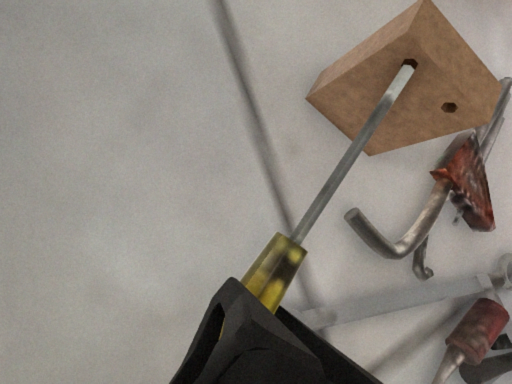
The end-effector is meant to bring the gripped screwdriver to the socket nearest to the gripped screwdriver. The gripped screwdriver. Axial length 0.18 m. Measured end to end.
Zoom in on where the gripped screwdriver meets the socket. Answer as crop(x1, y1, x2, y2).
crop(340, 20, 440, 120)
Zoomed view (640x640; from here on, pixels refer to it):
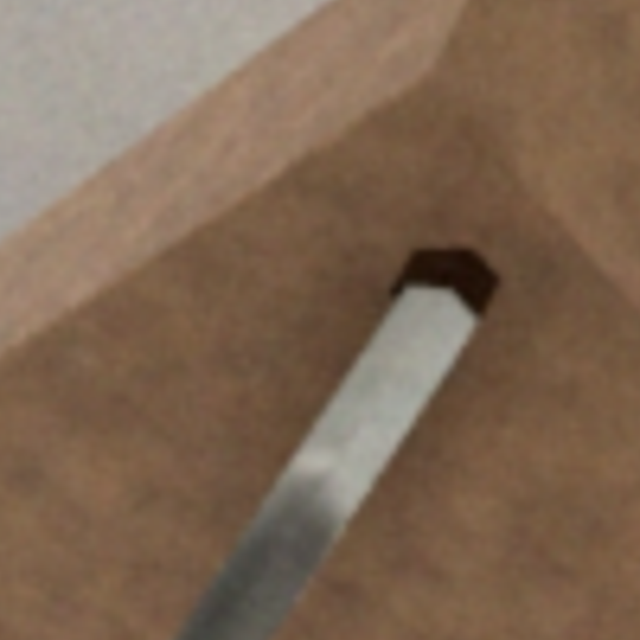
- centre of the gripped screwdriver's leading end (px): (436, 314)
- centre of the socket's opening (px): (445, 287)
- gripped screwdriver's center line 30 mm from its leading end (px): (228, 638)
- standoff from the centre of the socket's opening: 2.9 mm
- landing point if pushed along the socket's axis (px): (449, 286)
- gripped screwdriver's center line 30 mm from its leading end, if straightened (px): (289, 617)
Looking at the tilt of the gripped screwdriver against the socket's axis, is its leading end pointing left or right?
right
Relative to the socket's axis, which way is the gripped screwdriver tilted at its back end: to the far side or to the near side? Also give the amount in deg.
far side, 10°
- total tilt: 11°
